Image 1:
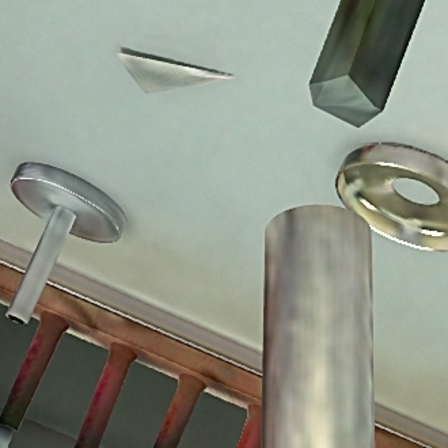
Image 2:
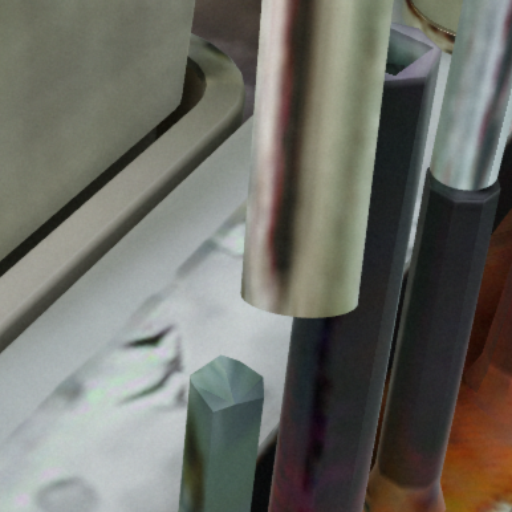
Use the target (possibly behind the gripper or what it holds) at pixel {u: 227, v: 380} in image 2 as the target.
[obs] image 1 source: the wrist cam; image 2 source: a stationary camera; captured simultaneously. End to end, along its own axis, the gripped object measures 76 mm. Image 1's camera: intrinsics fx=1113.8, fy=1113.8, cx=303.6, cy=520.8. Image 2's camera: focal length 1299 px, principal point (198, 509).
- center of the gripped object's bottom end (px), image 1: (318, 234)
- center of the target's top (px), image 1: (342, 105)
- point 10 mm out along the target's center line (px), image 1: (310, 182)
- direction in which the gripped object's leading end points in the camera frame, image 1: [0.01, -0.95, 0.30]
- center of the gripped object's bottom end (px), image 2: (299, 297)
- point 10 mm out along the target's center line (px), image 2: (234, 313)
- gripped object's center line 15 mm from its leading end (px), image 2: (312, 154)
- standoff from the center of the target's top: 12.7 mm
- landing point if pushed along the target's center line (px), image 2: (286, 383)
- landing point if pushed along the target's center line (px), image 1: (357, 140)
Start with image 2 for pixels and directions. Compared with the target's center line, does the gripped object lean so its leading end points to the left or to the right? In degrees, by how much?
2° right
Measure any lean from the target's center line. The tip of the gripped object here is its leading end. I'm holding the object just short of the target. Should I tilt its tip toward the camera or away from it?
Away from the camera.
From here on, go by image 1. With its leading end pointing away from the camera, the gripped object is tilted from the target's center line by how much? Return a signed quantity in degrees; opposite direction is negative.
11
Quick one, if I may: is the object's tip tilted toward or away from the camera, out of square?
Away
